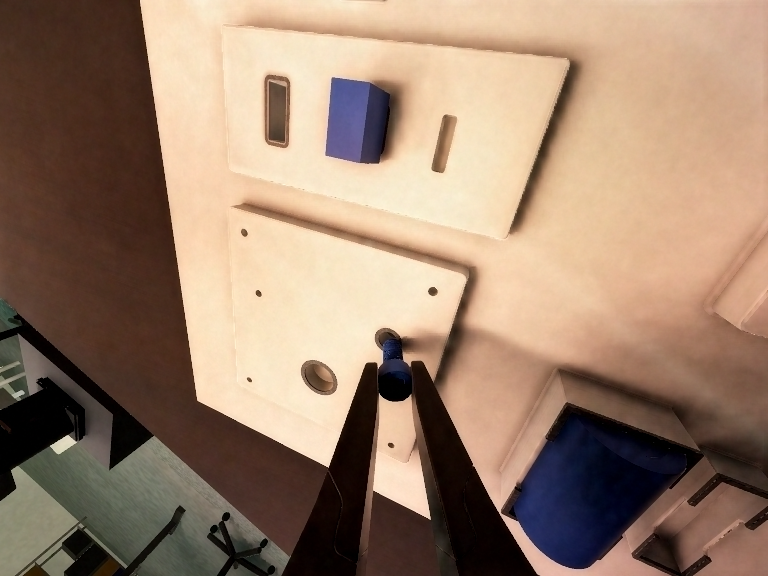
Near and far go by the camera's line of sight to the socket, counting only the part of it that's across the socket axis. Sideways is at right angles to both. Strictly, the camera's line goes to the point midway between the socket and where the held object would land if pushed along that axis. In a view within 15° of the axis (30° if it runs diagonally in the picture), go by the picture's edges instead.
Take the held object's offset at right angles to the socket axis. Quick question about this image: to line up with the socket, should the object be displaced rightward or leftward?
It should be displaced leftward.
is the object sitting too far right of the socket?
yes
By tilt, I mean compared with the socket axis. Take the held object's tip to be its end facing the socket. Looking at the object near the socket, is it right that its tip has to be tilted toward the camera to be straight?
Yes
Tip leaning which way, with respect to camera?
Away from the camera.
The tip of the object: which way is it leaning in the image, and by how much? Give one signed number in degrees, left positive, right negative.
17°
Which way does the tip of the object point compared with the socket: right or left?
Left
